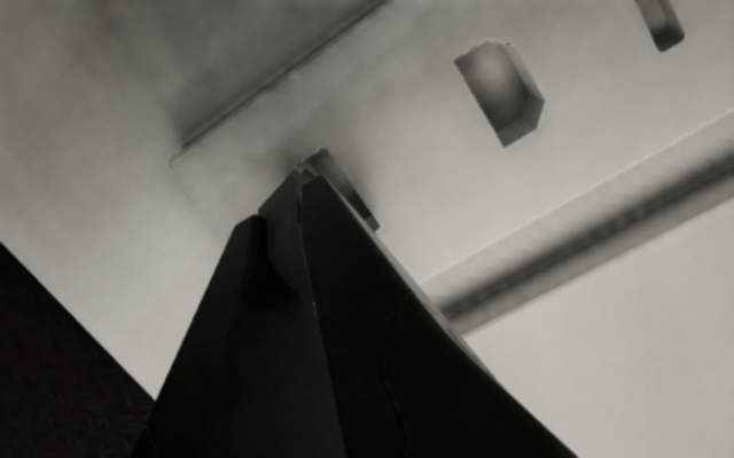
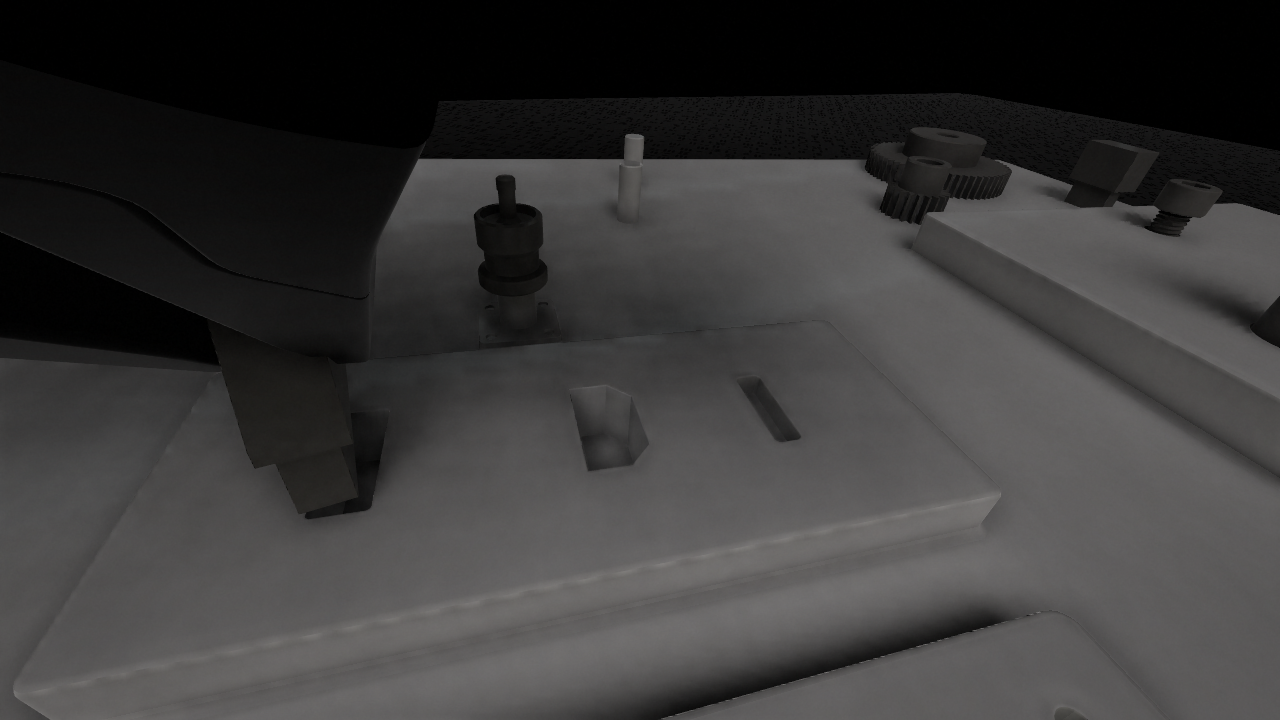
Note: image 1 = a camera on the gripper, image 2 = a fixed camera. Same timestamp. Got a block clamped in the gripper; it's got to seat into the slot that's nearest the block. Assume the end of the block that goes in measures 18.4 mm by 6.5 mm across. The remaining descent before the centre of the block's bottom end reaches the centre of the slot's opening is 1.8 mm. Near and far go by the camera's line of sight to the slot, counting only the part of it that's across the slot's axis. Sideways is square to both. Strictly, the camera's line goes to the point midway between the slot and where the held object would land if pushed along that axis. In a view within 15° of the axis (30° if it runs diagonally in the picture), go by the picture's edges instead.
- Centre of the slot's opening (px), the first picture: (337, 197)
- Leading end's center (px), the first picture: (330, 211)
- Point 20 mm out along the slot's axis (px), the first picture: (324, 236)
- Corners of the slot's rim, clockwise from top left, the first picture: (293, 167), (324, 146), (380, 226), (349, 245)
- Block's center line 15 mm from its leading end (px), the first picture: (317, 238)
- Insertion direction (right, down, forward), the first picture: [0.06, -0.37, 0.93]
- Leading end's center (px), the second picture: (327, 457)
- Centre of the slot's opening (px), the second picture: (351, 457)
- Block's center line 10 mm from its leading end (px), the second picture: (305, 398)
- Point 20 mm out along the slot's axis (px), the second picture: (306, 339)
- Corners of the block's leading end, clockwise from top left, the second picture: (300, 423), (350, 411), (359, 496), (298, 514)
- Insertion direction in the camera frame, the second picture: [-0.07, 0.81, 0.59]
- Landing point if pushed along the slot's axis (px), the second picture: (331, 466)
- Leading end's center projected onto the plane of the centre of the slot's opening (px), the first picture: (331, 208)
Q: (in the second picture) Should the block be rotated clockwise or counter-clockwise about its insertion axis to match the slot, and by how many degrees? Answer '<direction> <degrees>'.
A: clockwise 13.2
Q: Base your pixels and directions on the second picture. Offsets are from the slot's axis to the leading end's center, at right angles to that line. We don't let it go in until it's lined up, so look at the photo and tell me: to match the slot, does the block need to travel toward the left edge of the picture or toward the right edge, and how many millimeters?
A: Toward the right edge, 2.6 mm
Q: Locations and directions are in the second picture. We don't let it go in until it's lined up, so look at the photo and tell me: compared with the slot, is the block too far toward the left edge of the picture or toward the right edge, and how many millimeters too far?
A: Toward the left edge, 2.6 mm
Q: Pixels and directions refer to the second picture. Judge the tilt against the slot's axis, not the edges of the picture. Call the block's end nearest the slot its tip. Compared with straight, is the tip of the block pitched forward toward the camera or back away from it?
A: The tip is pitched forward toward the camera.
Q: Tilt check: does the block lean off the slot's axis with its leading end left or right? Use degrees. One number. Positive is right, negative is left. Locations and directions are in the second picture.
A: -1.2
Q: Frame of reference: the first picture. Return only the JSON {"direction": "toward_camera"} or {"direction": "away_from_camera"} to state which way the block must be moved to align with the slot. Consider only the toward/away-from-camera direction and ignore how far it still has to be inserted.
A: {"direction": "toward_camera"}
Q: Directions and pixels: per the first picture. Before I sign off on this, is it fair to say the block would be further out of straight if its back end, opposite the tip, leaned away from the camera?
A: No
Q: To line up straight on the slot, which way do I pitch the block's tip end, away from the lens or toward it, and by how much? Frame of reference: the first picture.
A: Toward the lens, 1.7°
